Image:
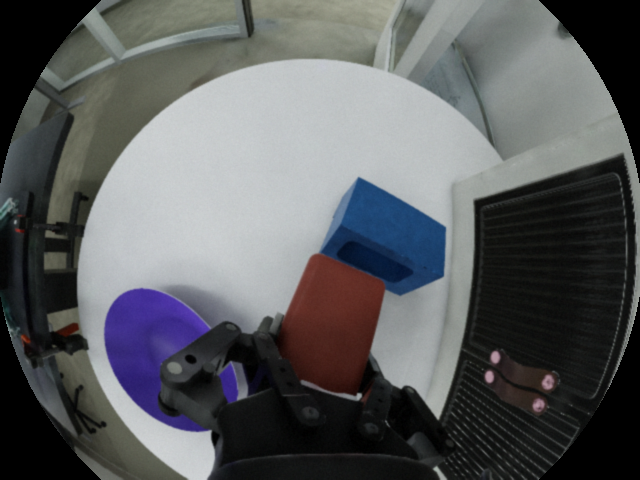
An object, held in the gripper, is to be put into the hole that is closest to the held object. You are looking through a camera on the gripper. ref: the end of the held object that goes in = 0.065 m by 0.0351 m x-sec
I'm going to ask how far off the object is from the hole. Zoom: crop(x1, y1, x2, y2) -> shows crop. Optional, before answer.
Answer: crop(240, 140, 480, 380)
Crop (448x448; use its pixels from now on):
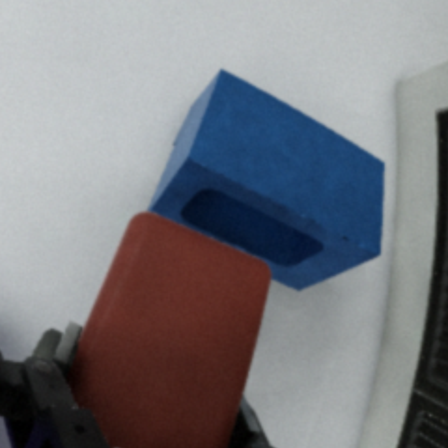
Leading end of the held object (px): x=198, y=246
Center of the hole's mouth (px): x=251, y=231
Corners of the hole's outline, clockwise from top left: x=204, y=183, x=330, y=246, x=287, y=269, x=175, y=216
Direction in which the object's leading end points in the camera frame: [0.32, -0.78, 0.54]
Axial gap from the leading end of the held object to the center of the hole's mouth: 20 mm
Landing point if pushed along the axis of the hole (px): x=210, y=208

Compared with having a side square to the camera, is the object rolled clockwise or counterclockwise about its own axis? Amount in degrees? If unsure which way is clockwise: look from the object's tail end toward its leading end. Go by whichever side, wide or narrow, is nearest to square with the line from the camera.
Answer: Clockwise, 13°

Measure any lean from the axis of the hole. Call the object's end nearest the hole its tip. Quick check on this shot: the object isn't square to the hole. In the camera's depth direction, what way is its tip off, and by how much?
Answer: Away from the camera, 2°

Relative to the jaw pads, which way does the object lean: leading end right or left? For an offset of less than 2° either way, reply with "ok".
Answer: ok

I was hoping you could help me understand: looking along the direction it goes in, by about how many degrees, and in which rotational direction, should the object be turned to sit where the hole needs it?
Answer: 2° clockwise

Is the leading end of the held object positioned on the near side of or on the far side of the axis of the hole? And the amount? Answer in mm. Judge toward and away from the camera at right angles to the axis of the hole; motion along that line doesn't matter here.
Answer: Near side, 10 mm

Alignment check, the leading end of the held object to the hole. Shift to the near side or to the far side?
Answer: Far side
